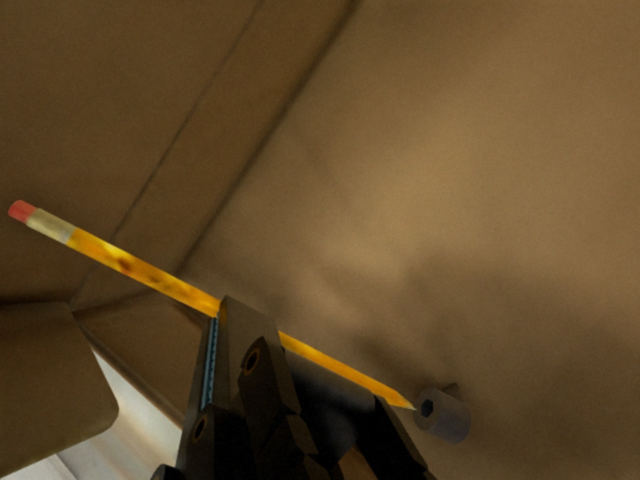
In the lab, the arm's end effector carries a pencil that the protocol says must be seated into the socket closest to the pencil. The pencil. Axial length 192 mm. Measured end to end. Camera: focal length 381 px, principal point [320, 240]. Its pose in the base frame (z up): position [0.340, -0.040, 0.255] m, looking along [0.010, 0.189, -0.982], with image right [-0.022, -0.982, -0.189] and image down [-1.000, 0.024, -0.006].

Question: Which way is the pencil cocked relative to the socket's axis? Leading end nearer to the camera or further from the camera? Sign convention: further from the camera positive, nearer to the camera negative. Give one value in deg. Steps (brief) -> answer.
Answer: If it were straight, the pencil would be seen about 52° from end-on
It's seen about 45° from end-on
Its rear end leans 52 - 45 = 7° nearer to the camera, so its leading end points further from the camera
Answer: 7
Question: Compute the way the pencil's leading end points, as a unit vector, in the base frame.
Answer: [-0.52, -0.68, -0.51]
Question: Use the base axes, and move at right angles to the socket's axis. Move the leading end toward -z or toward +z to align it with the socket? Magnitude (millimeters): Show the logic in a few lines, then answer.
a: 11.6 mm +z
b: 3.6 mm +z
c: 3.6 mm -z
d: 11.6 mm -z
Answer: Move toward the bottom of the picture ≈ -3.0 mm, along [-0.85, 0.40, 0.34]
Move further from the camera ≈ 3.0 mm, along [-0.09, 0.53, -0.85]
z: -3.0 × 0.34 + 3.0 × -0.85 = -3.6 mm
Answer: c
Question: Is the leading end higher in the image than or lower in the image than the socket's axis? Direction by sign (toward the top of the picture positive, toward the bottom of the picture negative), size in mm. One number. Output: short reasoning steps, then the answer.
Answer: Leading end at [417, 409], socket at [427, 408]
Gap along the axis ≈ 7.7 mm
Pushed straight in, it lands at [428, 415]
Its miss has a component of 5.9 px toward the bottom of the picture
Scale that way ≈ 2.0 px/mm
Offset = 5.9 / 2.0 = 3.0 mm
Answer: -3.0
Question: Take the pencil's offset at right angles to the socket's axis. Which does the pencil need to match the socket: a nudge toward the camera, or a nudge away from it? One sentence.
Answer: It needs a nudge away from the camera.
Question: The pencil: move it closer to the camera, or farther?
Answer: Farther
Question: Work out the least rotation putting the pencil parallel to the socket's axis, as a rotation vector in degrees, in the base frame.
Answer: [-6, 3, 2]
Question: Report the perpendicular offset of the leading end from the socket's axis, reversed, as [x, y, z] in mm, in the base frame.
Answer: [2.3, 0.4, -3.5]
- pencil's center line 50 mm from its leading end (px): [343, 372]
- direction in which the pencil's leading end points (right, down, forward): [0.78, 0.51, 0.37]
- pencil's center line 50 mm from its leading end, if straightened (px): [337, 369]
